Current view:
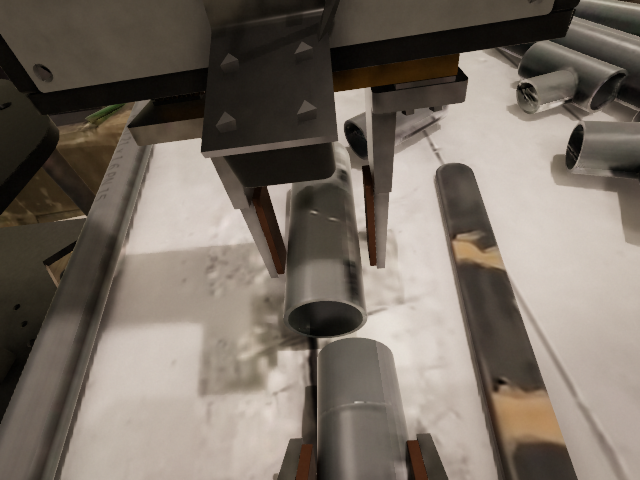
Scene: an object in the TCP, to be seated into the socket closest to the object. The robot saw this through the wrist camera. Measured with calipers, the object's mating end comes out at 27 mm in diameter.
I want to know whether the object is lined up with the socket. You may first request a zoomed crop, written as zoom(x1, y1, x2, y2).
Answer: zoom(190, 170, 500, 480)
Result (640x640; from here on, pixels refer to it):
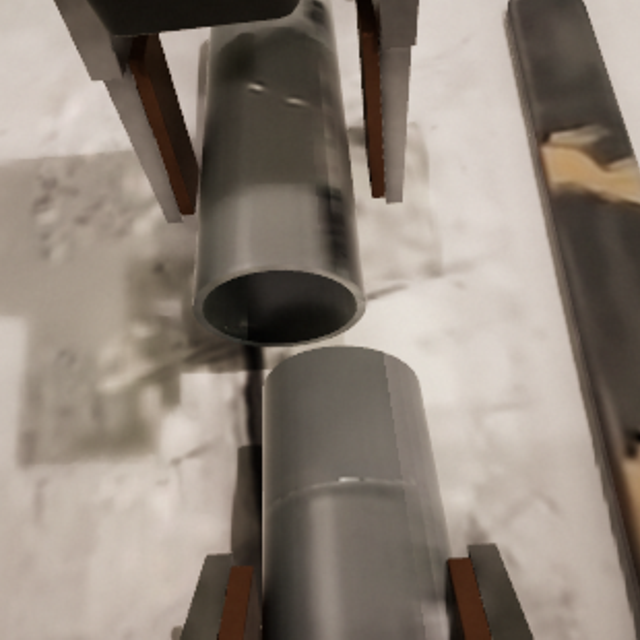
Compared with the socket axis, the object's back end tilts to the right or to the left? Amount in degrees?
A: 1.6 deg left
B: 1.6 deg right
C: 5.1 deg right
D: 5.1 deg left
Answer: A
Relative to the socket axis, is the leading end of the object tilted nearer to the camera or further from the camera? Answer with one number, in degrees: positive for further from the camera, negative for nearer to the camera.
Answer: +11.1
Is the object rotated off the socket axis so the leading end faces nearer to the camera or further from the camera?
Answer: further
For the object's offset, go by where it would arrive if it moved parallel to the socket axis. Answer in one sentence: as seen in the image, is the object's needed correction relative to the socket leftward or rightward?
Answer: Its needed correction is leftward.
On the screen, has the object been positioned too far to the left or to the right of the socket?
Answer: It has been positioned too far to the right.
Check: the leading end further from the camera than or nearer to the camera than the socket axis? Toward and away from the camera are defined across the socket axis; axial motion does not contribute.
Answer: nearer
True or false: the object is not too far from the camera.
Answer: True
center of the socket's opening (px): (279, 307)
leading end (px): (341, 392)
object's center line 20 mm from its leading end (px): (348, 512)
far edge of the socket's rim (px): (283, 341)
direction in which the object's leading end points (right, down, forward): [0.03, -0.63, 0.78]
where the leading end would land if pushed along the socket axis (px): (333, 299)
